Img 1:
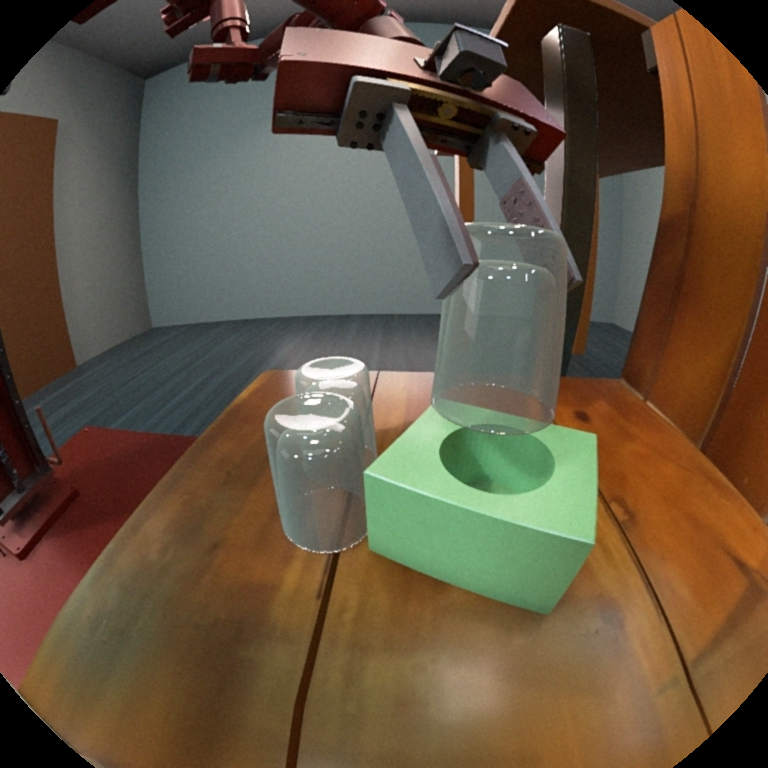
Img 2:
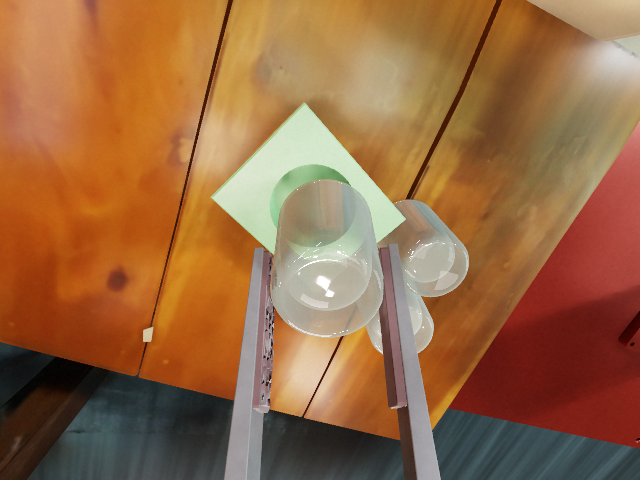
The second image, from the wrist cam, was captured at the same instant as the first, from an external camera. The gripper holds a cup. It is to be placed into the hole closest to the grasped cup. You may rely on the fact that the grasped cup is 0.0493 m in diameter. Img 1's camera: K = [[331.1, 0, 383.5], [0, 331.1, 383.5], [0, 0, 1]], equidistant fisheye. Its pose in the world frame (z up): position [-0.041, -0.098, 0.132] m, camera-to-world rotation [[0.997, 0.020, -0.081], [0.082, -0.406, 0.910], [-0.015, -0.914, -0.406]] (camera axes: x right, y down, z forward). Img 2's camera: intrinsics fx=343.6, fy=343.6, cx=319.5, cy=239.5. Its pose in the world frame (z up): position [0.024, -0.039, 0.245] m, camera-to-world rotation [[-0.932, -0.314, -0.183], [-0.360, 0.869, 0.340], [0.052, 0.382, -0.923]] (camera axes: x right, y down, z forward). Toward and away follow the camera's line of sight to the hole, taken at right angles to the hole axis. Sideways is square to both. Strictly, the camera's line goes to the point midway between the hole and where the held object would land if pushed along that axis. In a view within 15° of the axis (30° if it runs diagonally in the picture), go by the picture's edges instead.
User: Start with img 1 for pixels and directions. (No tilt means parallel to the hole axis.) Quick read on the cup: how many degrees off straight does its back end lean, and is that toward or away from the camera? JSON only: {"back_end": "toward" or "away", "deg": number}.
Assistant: {"back_end": "away", "deg": 4}

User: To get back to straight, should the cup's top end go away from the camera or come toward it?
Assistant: Toward

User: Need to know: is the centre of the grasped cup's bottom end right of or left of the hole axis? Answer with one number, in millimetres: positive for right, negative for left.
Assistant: -5

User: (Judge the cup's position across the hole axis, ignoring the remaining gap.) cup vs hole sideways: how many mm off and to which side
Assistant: 5 mm, left
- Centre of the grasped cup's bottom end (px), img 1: [492, 406]
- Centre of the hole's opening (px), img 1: [498, 454]
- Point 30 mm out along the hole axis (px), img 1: [509, 390]
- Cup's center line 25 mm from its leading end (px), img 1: [501, 343]
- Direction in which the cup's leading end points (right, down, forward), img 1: [-0.02, 0.94, 0.34]
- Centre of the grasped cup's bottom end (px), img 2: [325, 224]
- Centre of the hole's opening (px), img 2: [313, 207]
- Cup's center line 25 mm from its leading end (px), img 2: [325, 245]
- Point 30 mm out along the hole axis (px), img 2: [315, 225]
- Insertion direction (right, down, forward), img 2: [-0.05, -0.38, 0.92]
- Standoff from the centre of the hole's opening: 23 mm
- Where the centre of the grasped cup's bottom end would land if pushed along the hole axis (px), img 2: [322, 210]
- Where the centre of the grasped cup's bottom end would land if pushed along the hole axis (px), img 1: [485, 454]
